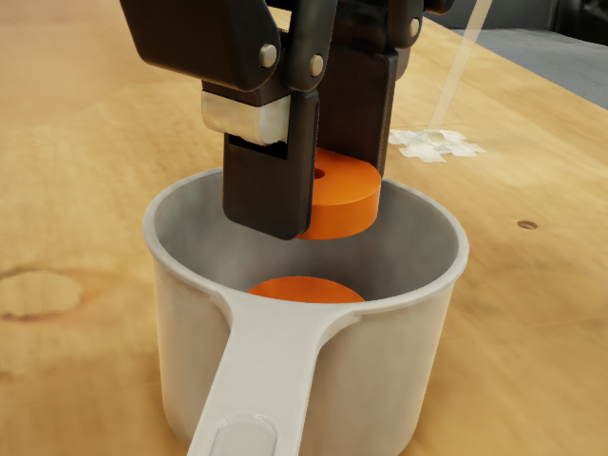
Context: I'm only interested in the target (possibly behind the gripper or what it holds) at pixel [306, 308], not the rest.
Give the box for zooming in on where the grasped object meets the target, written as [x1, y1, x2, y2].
[190, 60, 480, 350]
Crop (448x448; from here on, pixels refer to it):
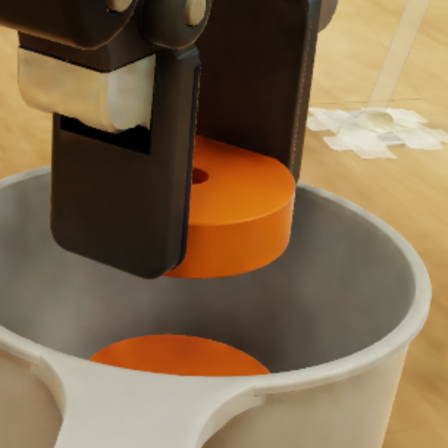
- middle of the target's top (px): (180, 383)
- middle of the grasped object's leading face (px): (183, 228)
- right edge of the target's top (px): (281, 393)
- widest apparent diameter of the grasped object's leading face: 212 px
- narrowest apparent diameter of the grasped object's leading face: 95 px
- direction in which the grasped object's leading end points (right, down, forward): [-0.07, 0.88, 0.47]
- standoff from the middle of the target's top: 30.8 mm
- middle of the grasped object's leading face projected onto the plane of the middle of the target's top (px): (170, 380)
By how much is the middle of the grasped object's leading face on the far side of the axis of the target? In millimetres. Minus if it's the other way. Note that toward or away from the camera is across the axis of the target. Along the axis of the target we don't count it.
+0.8
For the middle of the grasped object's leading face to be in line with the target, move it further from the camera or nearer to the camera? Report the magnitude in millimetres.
0.8 mm nearer
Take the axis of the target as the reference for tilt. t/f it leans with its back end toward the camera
true
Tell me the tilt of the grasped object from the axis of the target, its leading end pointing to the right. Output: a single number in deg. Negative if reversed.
+1
